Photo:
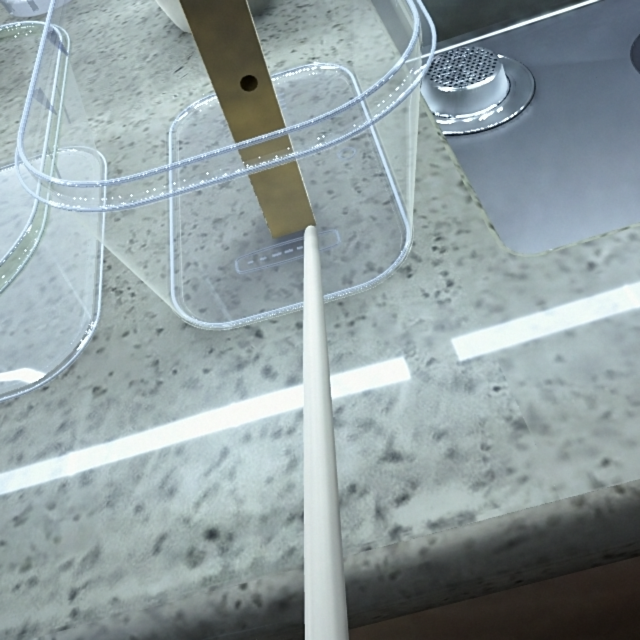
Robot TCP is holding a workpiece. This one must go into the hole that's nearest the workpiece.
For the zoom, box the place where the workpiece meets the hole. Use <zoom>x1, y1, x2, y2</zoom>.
<zoom>90, 0, 430, 340</zoom>
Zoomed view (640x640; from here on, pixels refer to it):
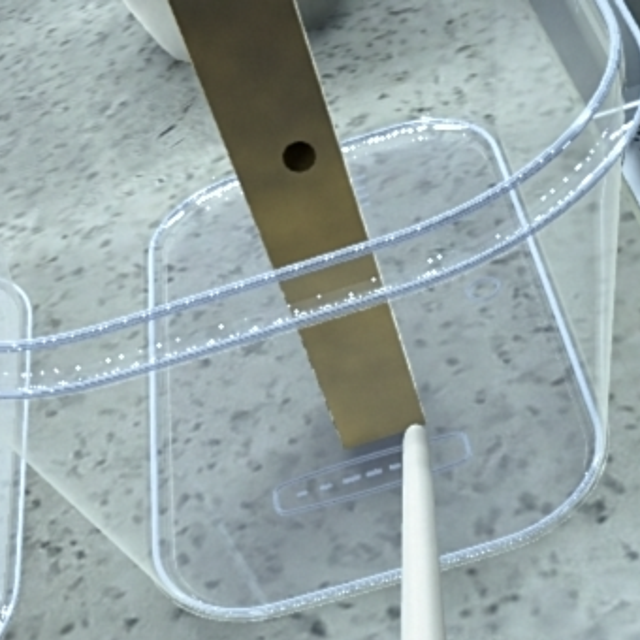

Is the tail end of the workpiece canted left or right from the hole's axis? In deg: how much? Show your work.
Leading end at [415, 430]
30 mm back along its center line: [421, 561]
If it were straight, that would be at [459, 583]
The difference has a component of 32.0 px left
At about 7.97 px/mm, that's 32.0 / 7.97 = 4.0 mm
Its tail end leans asin(4.0 / 30) = 8° that way, so its leading end points right
=> Left, 8°

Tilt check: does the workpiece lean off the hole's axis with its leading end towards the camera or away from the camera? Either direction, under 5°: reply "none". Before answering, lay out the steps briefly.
Leading end at [415, 430]
30 mm back along its center line: [421, 561]
If it were straight, that would be at [459, 583]
The difference has a component of 27.1 px towards the camera
At about 5.28 px/mm, that's 27.1 / 5.28 = 5.1 mm
Its tail end leans asin(5.1 / 30) = 10° that way, so its leading end points away from the camera
=> Away

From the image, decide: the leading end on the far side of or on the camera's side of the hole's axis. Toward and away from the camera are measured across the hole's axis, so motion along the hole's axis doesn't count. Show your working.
Leading end at [415, 430], hole at [299, 156]
Gap along the axis ≈ 61.9 mm
Pushed straight in, it lands at [350, 201]
Its miss has a component of 56.5 px away from the camera
Scale that way ≈ 5.34 px/mm
Offset = 56.5 / 5.34 = 10.6 mm
=> Far side
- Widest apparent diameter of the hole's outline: 34 px
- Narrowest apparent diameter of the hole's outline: 31 px
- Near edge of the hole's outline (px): [294, 141]
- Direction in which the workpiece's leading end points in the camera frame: [-0.03, -0.65, 0.76]
